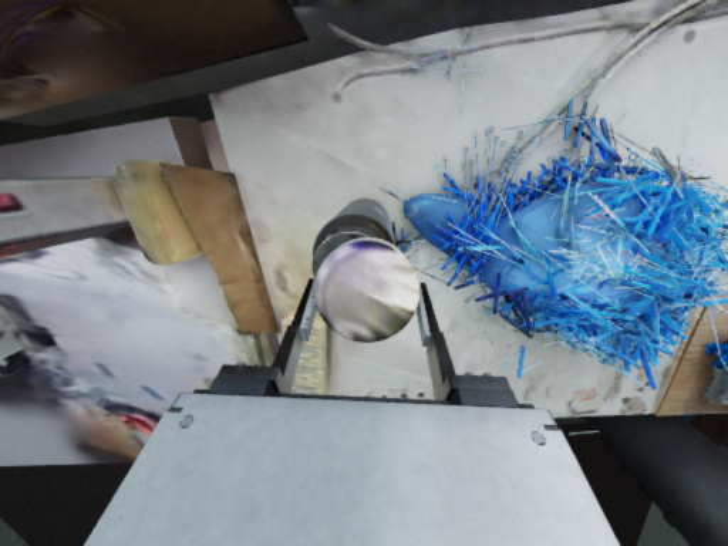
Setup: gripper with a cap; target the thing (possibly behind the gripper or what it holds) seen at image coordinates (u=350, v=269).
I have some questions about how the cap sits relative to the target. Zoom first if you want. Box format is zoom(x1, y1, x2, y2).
zoom(260, 160, 470, 370)
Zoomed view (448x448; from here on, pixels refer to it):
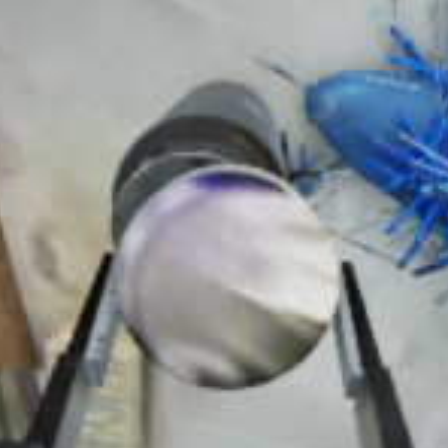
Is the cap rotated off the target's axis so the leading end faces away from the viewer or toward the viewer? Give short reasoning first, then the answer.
If it were straight, the cap would be seen about 23° from end-on
It's seen about 15° from end-on
Its back end leans 23 - 15 = 8° toward the viewer, so its leading end points away from the viewer
So: away
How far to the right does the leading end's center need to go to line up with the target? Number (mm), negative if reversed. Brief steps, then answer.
Leading end at (228, 264), target at (191, 233)
Gap along the axis ≈ 10.1 mm
Pushed straight on, it lands at (229, 253)
Its miss has a component of 41.7 px to the right
Scale that way ≈ 2.77 px/mm
Offset = 41.7 / 2.77 = 15.1 mm
So: -15.1
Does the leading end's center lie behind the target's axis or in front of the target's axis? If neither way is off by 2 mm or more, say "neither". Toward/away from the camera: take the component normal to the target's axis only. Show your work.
Leading end at (228, 264), target at (191, 233)
Gap along the axis ≈ 10.1 mm
Pushed straight on, it lands at (229, 253)
Its miss has a component of 10.9 px away from the viewer
Scale that way ≈ 2.59 px/mm
Offset = 10.9 / 2.59 = 4.2 mm
So: behind
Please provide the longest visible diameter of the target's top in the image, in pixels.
166 px
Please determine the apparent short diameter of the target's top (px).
153 px
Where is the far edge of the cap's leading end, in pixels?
(206, 353)
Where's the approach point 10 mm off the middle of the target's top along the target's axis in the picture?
(188, 243)
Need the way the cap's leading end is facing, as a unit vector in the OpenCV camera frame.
[0.05, -0.22, 0.97]
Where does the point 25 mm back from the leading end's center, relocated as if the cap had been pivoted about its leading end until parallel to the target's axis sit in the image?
(224, 296)
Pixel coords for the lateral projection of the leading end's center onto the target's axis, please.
(188, 243)
